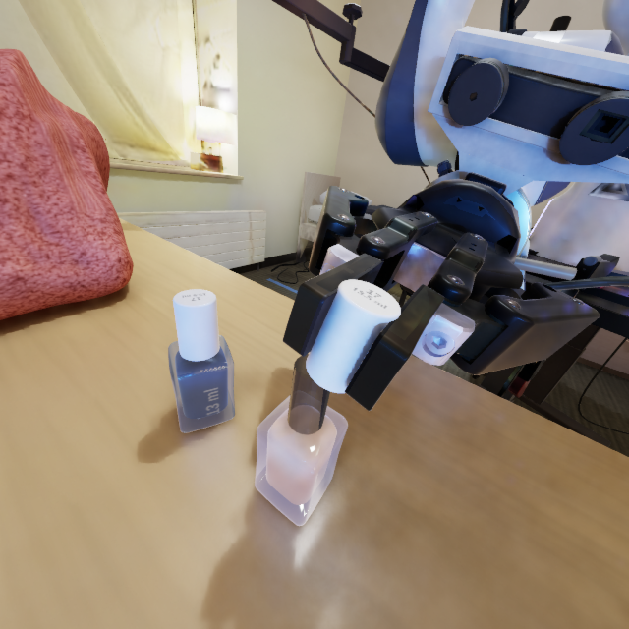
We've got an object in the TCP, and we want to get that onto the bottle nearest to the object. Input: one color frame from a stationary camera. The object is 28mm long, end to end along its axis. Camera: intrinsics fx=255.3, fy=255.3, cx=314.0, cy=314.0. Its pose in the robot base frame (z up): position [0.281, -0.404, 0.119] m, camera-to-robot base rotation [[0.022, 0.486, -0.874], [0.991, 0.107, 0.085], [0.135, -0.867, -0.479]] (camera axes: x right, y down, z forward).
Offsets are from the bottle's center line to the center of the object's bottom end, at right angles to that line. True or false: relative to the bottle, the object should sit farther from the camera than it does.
True

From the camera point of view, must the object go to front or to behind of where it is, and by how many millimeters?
To behind, 2.4 mm

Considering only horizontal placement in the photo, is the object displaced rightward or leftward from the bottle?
It's displaced rightward.

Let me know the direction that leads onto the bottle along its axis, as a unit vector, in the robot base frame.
[0.00, 0.00, -1.00]

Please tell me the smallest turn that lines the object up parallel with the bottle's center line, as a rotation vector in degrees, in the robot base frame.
[10, -6, 0]

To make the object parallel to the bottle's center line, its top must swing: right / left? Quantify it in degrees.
left, 11°

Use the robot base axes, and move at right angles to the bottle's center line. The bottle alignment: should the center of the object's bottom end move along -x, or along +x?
-x

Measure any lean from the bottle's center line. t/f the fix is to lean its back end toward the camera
false

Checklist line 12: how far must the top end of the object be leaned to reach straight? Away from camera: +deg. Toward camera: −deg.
4°
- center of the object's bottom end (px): (332, 370)
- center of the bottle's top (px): (314, 366)
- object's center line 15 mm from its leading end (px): (351, 333)
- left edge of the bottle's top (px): (294, 361)
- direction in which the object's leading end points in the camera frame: [-0.31, 0.78, 0.54]
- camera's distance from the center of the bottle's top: 8.3 cm
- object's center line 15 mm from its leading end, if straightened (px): (341, 328)
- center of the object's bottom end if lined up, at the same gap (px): (315, 361)
